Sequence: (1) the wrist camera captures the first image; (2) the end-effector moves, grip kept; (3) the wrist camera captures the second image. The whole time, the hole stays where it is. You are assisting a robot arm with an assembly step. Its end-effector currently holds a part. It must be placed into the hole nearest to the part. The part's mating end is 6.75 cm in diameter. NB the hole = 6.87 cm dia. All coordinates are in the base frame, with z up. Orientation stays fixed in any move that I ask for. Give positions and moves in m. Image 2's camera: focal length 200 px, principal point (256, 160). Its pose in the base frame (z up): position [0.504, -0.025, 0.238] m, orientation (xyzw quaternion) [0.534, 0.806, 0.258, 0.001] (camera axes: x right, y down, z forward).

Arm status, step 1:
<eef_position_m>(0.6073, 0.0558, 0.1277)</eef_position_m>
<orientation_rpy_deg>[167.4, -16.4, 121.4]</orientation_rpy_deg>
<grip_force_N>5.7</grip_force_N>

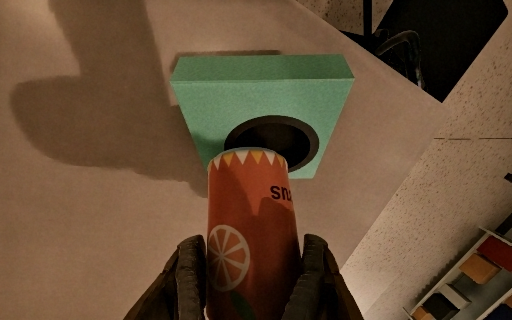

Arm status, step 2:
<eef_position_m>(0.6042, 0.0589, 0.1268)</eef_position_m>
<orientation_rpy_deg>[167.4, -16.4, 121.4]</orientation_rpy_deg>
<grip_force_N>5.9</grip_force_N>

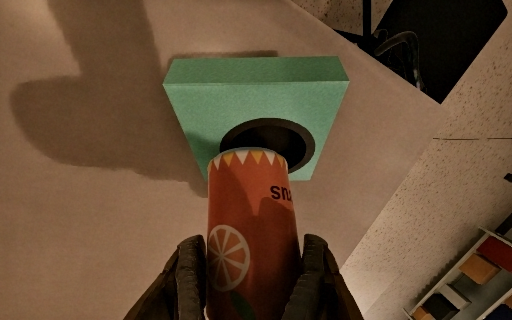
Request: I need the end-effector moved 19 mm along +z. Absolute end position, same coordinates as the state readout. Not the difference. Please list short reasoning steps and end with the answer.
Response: Now at (0.6042, 0.0589, 0.1268)
Move by (0.0000, 0.0000, 0.0190)
x: 0.6042 + 0.0000 = 0.6042
y: 0.0589 + 0.0000 = 0.0589
z: 0.1268 + 0.0190 = 0.1458
So: (0.6042, 0.0589, 0.1458)
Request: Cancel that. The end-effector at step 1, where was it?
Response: (0.6073, 0.0558, 0.1277)
